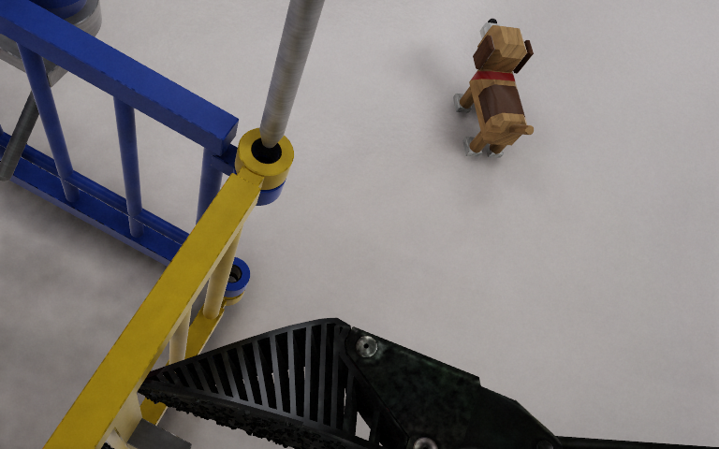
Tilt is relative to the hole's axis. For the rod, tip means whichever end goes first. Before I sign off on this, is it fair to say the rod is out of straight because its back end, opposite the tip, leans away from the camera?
Yes
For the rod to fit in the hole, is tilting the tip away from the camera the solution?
Yes
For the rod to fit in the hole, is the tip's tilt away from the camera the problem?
No
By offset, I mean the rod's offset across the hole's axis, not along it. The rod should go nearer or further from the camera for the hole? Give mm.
Nearer, 1.6 mm.
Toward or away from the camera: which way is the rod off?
Away from the camera
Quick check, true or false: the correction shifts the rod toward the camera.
True
